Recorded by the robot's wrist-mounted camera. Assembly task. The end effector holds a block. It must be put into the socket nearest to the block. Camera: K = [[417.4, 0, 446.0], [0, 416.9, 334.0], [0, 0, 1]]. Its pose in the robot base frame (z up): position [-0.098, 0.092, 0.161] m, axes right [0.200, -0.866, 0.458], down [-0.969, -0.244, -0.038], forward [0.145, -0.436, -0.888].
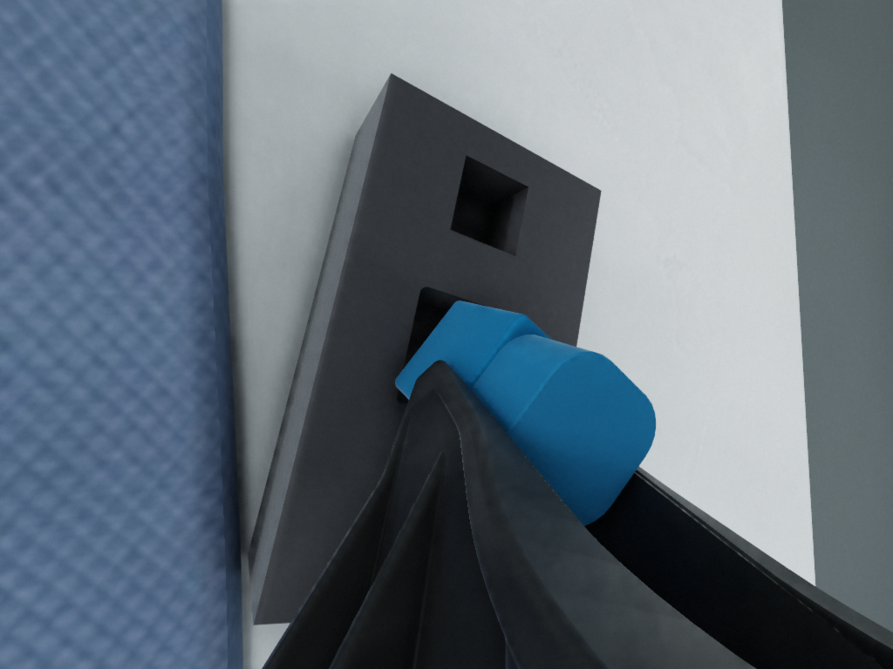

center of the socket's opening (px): x=461, y=357
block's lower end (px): x=463, y=371
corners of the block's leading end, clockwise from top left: x=458, y=297, x=528, y=359, x=469, y=440, x=391, y=383
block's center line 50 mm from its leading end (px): x=559, y=426
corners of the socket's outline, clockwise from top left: x=421, y=284, x=518, y=316, x=498, y=423, x=395, y=404
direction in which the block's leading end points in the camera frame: [-0.34, -0.14, 0.93]
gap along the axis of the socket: 5.7 mm
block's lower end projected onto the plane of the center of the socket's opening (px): x=455, y=370
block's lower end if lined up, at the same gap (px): x=470, y=357
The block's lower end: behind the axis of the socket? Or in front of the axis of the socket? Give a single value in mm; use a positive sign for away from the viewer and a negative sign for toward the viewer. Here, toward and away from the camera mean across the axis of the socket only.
-2.1
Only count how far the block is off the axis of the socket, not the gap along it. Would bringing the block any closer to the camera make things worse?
Yes
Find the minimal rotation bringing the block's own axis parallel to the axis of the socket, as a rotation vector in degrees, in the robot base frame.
[4, 12, 0]
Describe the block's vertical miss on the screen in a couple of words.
Too far down
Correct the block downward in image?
No
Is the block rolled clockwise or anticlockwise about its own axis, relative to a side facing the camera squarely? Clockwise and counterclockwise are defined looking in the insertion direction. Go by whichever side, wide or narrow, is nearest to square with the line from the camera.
clockwise
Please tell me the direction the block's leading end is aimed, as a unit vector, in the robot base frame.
[0.20, -0.08, -0.98]
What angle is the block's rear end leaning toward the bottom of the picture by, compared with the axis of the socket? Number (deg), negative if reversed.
11
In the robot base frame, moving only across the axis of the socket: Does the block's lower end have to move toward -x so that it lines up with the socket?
no
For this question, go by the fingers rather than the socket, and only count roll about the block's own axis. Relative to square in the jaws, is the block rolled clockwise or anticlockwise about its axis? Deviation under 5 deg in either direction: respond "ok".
clockwise
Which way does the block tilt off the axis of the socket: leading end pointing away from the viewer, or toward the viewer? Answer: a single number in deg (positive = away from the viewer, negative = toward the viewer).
6
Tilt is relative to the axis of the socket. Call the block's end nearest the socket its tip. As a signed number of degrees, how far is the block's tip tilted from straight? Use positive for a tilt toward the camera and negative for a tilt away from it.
-6°
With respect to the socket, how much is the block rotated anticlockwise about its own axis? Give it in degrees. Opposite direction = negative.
-23
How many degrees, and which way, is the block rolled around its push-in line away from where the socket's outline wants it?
23° clockwise.
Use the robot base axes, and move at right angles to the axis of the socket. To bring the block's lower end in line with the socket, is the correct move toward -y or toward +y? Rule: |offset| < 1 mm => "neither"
-y
